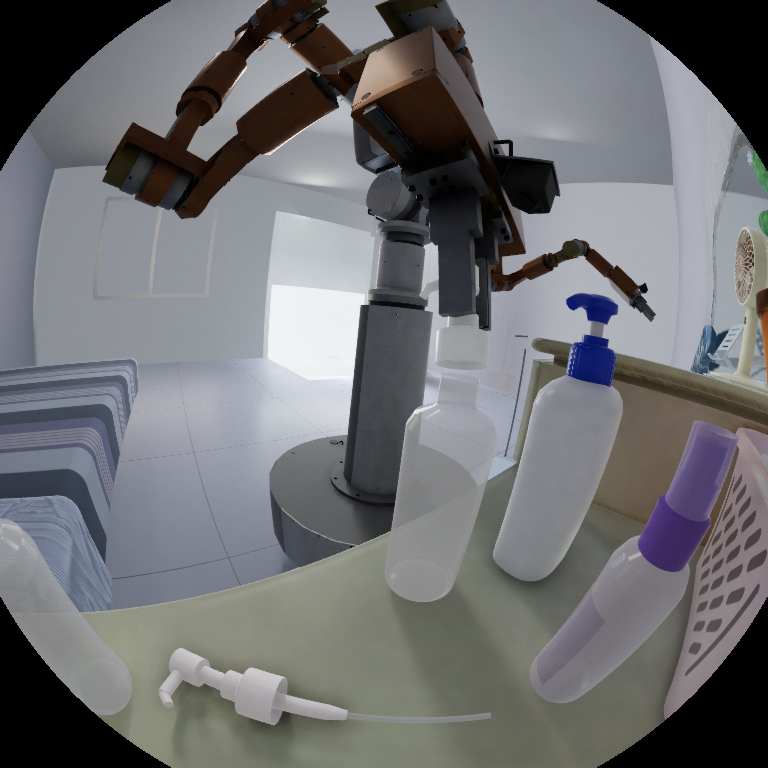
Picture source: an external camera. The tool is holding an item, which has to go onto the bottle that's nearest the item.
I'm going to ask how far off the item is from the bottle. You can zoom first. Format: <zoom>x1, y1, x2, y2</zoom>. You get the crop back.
<zoom>370, 290, 510, 430</zoom>
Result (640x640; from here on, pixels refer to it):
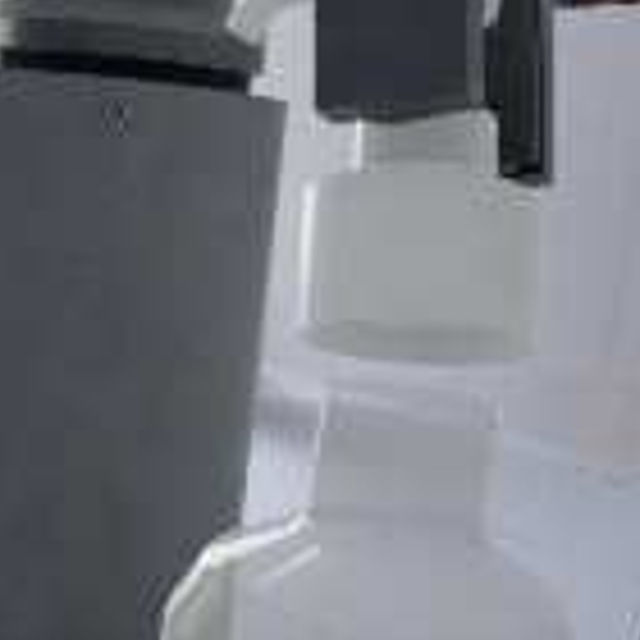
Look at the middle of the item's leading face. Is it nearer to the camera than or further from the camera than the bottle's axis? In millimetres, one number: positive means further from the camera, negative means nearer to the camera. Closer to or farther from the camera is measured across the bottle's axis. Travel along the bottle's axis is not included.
0.6
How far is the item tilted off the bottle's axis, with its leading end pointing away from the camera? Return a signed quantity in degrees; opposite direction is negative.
-19
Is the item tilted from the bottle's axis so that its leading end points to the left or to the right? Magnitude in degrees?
right, 7°
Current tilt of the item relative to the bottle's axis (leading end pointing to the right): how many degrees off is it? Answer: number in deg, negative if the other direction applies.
7
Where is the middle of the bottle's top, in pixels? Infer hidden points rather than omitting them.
(394, 525)
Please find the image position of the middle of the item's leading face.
(419, 348)
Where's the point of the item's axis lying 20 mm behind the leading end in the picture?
(420, 161)
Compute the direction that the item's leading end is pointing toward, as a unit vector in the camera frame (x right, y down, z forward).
[-0.06, 0.99, -0.13]
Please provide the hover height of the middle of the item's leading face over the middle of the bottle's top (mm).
18.6 mm
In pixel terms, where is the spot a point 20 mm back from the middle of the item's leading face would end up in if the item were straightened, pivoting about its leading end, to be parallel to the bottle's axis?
(444, 152)
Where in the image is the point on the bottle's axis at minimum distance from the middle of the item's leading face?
(422, 349)
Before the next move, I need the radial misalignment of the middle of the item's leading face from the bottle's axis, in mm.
0.7 mm
